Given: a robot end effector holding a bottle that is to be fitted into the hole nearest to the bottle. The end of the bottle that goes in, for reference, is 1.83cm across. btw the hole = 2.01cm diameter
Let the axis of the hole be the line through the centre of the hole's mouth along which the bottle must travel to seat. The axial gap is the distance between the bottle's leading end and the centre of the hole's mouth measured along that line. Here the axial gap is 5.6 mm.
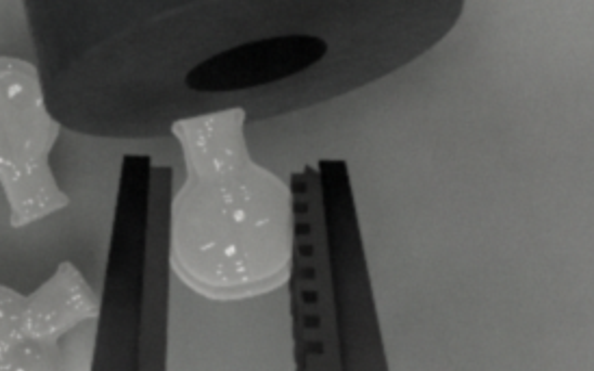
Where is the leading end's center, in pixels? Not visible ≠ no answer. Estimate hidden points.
[206, 114]
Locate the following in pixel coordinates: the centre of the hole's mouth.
[256, 64]
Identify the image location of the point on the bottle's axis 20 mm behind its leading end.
[241, 263]
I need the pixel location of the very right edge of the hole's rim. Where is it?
[328, 46]
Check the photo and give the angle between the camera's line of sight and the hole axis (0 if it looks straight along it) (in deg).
73 degrees
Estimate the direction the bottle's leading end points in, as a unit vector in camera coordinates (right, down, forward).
[-0.23, -0.97, 0.12]
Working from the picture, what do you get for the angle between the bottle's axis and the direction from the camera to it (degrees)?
89 degrees
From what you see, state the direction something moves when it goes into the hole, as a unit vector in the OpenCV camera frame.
[-0.23, -0.90, 0.37]
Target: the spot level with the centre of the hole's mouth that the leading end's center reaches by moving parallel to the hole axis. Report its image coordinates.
[196, 75]
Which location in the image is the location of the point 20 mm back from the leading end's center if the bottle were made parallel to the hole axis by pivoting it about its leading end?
[243, 261]
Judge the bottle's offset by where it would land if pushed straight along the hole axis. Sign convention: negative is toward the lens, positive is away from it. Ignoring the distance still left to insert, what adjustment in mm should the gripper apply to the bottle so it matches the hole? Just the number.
2.2
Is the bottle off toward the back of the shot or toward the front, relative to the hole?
Toward the front
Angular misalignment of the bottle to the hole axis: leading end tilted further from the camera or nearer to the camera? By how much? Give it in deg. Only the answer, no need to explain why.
Nearer, 15 degrees
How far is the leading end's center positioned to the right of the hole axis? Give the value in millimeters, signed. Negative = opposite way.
-8.2
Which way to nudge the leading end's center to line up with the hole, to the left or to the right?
Right
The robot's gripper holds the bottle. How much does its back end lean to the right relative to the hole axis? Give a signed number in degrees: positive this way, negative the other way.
-1
